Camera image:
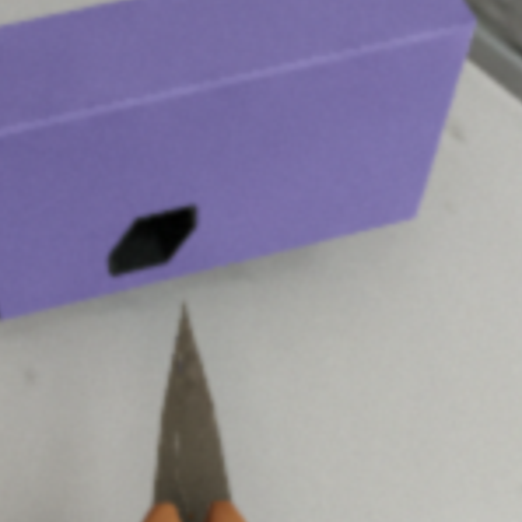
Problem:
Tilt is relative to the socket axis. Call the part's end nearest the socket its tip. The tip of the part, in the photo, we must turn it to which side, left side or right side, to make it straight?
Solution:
left
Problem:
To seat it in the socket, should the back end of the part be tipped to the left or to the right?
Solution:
right
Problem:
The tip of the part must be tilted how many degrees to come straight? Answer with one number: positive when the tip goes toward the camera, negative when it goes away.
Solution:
-8°
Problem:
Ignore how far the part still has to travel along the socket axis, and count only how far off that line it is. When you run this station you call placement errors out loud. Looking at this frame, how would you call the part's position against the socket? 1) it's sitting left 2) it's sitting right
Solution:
2
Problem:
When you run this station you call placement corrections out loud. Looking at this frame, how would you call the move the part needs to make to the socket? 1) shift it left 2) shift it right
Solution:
1
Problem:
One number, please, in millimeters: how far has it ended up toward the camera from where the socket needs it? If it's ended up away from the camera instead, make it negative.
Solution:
+1 mm
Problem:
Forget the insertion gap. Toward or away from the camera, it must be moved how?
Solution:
Away from the camera
